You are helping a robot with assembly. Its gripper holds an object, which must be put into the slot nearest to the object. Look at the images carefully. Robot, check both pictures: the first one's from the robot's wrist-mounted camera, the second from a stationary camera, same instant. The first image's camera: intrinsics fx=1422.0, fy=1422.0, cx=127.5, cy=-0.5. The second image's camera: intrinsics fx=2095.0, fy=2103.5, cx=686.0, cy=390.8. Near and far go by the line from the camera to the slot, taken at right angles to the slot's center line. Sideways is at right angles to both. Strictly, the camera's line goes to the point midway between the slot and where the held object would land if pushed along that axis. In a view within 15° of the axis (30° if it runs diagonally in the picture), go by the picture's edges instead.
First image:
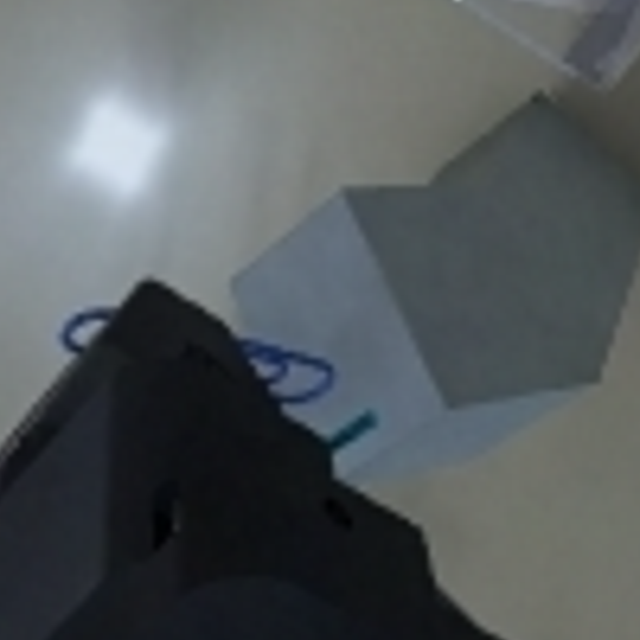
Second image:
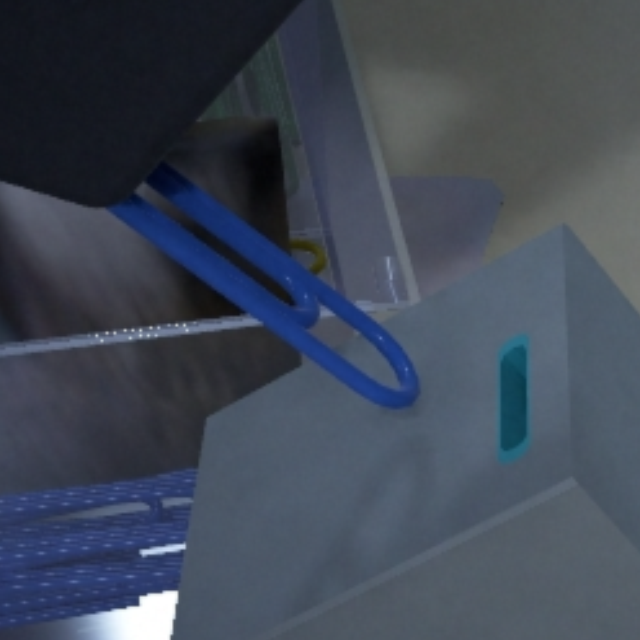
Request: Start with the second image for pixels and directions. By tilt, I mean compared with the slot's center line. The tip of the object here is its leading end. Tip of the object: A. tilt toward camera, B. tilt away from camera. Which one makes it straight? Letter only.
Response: B
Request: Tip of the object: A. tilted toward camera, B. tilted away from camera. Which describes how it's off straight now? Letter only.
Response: A
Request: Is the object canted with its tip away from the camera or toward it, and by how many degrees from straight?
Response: Tip toward the camera, 12°
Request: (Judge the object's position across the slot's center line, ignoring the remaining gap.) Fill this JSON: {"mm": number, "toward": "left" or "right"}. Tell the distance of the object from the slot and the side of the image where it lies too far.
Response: {"mm": 5, "toward": "left"}
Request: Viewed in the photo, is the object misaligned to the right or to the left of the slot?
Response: Left
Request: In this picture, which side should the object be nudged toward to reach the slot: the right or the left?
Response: It should be nudged toward the right.
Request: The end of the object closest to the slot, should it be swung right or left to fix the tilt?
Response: It should be swung left.
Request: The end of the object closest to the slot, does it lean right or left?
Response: It leans right.
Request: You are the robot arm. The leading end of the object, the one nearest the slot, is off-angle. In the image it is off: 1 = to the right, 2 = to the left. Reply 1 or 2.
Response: 1
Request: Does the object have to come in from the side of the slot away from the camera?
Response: Yes
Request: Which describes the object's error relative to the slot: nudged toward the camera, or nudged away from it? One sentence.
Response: It's nudged away from the camera.
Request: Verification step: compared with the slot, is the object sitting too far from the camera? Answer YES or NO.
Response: YES
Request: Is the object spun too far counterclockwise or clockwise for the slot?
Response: Counterclockwise
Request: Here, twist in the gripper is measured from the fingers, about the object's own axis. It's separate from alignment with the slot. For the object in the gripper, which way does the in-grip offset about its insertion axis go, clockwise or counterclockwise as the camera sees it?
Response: clockwise
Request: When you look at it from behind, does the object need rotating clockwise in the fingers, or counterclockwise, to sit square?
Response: counterclockwise
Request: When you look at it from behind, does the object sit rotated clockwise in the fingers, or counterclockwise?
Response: clockwise
